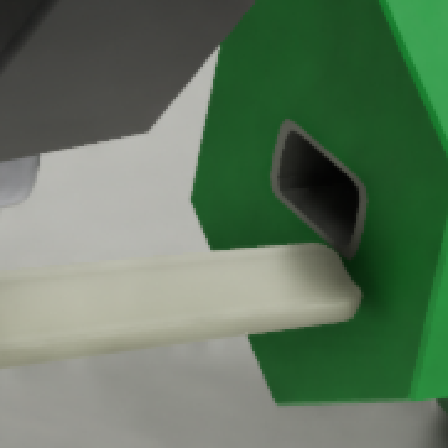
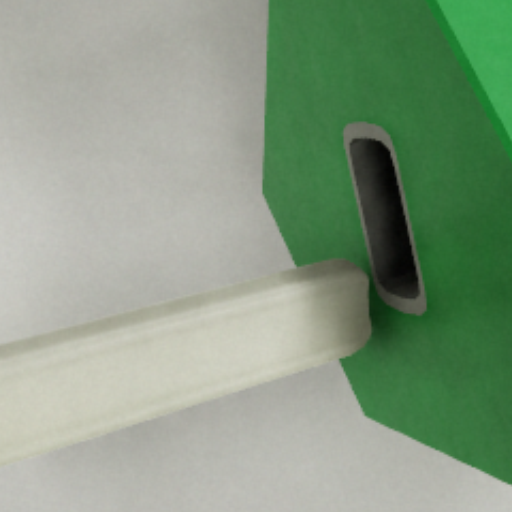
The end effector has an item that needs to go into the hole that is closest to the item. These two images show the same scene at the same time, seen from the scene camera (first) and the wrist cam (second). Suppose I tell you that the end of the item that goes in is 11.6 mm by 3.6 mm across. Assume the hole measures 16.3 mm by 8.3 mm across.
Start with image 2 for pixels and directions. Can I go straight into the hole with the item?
No. Turn the item 16° counterclockwise, as seen from its rear end. Shift the item 7 mm up in the image and 9 mm toward the camera. Then guide it straight in.
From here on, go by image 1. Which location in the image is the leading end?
(346, 280)
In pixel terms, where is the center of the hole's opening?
(318, 188)
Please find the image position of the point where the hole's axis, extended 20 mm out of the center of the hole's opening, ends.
(167, 205)
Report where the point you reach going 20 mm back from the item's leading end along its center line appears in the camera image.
(192, 297)
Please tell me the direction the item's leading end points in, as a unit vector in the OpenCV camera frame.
[0.83, -0.08, 0.55]
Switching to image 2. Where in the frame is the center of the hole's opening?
(384, 218)
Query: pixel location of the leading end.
(364, 300)
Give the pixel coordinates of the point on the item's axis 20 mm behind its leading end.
(184, 353)
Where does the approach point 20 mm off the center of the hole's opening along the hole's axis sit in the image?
(196, 276)
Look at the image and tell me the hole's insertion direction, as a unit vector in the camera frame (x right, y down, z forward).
[0.94, -0.27, 0.20]
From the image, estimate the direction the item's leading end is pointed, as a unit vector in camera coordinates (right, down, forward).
[0.95, -0.25, 0.20]
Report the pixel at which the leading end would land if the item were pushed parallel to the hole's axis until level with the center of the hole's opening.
(369, 299)
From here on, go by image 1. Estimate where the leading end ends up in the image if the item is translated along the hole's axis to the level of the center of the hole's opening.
(351, 279)
